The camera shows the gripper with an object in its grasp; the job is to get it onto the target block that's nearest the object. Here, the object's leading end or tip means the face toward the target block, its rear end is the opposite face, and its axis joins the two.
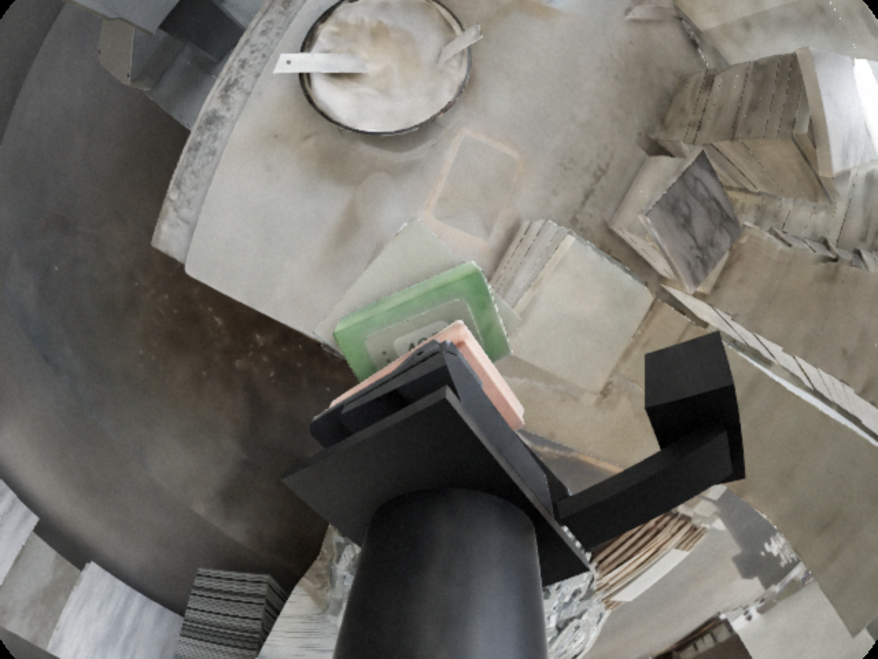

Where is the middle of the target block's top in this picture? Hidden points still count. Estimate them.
(425, 345)

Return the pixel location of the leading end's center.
(422, 400)

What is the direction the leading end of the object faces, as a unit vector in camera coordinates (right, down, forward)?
[0.00, -0.35, 0.94]

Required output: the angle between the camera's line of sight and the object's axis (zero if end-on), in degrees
31

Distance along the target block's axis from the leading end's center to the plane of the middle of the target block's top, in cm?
0.8 cm

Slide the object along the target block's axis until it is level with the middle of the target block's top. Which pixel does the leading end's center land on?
(421, 393)

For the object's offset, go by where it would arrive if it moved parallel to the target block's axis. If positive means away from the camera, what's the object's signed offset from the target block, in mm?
+32 mm

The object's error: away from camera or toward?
Away from the camera.

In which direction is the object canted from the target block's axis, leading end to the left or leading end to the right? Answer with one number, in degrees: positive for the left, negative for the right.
-6

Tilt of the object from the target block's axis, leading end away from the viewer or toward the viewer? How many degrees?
1° away

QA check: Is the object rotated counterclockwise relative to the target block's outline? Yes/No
Yes
